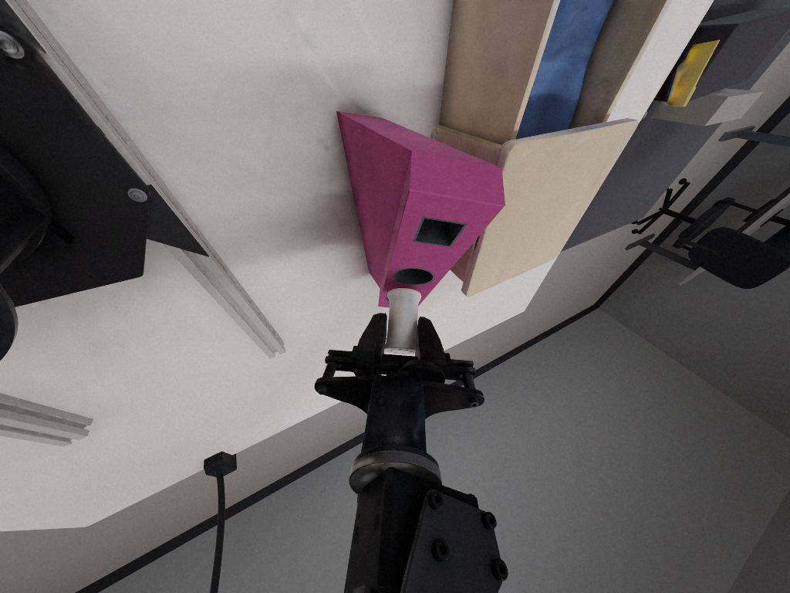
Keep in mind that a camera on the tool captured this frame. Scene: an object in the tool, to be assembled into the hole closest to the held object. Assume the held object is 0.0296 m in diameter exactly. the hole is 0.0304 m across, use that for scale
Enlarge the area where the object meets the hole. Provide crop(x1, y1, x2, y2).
crop(350, 240, 470, 360)
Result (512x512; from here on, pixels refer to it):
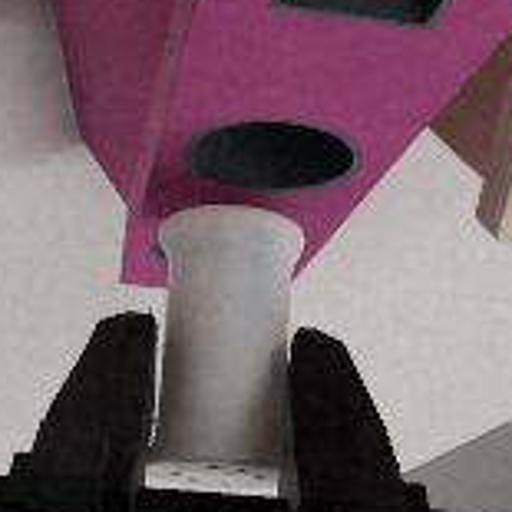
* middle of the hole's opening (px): [273, 157]
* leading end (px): [232, 233]
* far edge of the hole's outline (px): [269, 187]
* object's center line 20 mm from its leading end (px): [226, 326]
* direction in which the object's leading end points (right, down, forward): [0.07, -0.92, 0.38]
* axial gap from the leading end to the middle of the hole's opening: 9.3 mm
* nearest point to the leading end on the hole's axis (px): [270, 202]
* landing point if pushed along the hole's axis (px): [234, 191]
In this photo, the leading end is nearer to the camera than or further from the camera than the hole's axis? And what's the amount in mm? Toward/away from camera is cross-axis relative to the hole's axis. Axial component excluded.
18.3 mm further
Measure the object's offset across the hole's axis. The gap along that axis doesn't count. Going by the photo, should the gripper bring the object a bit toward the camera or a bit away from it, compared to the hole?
A bit toward the camera, 18.3 mm.
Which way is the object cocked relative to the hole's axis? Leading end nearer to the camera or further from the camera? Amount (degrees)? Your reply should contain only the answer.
3° further
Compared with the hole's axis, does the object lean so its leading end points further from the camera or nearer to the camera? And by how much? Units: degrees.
3° further
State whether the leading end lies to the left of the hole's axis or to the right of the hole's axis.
left
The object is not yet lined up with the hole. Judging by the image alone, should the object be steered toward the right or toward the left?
Toward the right
